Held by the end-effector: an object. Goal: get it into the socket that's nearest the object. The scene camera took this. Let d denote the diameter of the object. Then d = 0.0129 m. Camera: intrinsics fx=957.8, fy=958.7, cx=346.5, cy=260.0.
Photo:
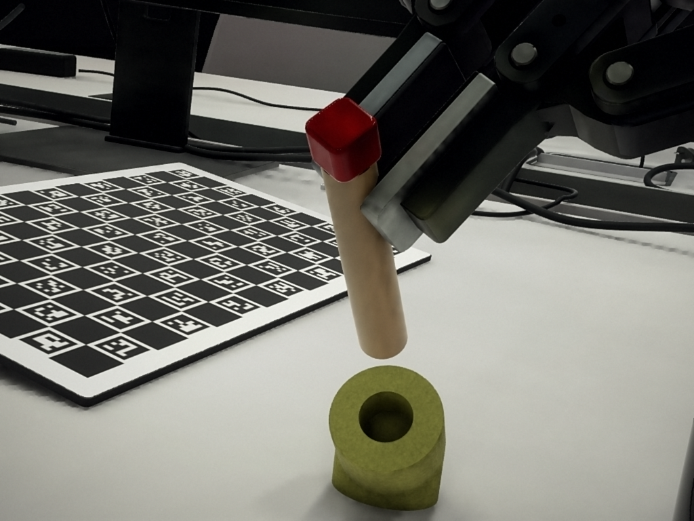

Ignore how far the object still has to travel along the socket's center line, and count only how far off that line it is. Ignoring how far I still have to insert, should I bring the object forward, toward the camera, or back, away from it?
I should bring it forward.
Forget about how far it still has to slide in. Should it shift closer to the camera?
Yes
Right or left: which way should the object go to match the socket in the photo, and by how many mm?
Left, 3.2 mm
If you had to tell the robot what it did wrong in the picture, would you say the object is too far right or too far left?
I'd say it's too far right.
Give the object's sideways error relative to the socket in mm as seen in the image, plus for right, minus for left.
+3.2 mm
